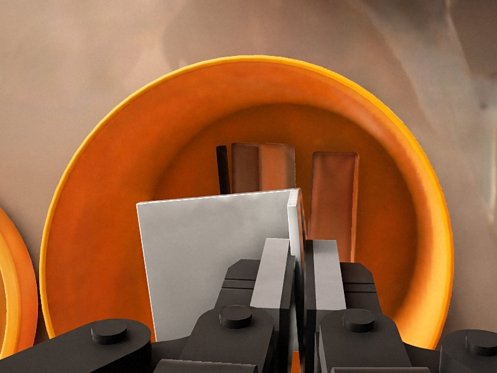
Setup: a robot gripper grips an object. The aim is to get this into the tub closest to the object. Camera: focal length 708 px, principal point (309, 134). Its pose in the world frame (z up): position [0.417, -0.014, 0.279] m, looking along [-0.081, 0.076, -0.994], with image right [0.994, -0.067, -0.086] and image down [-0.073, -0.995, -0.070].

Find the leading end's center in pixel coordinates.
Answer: (228, 274)

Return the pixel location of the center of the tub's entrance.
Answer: (244, 262)

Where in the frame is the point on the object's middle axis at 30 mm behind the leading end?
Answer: (210, 303)

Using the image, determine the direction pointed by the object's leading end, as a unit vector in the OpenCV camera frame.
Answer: [0.01, 0.00, 1.00]

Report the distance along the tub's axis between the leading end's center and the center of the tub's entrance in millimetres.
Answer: Unclear from nearly end-on: probably 10 to 31 mm. A look from the side would help.

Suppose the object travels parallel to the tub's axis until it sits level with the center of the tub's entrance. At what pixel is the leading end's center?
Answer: (242, 266)

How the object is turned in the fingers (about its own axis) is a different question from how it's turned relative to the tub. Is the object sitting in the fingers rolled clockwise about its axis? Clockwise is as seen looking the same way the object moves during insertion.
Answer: No

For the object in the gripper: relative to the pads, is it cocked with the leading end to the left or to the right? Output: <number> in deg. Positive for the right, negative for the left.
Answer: 1

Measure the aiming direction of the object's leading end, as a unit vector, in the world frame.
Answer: [-0.07, 0.07, -1.00]

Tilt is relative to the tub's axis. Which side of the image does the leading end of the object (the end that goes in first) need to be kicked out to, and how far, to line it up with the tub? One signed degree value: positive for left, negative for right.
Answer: -4°

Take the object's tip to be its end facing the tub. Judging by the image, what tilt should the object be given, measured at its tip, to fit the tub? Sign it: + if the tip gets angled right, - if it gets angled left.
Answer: 4°

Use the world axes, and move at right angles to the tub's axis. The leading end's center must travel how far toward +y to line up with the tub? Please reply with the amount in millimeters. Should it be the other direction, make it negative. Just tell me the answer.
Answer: 1.0

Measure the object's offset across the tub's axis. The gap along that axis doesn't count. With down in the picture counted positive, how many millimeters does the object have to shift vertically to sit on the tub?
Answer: -1.0 mm

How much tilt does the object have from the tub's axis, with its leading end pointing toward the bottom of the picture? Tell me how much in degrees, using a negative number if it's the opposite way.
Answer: -4

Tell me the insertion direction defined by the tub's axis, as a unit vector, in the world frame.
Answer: [0.00, 0.00, -1.00]
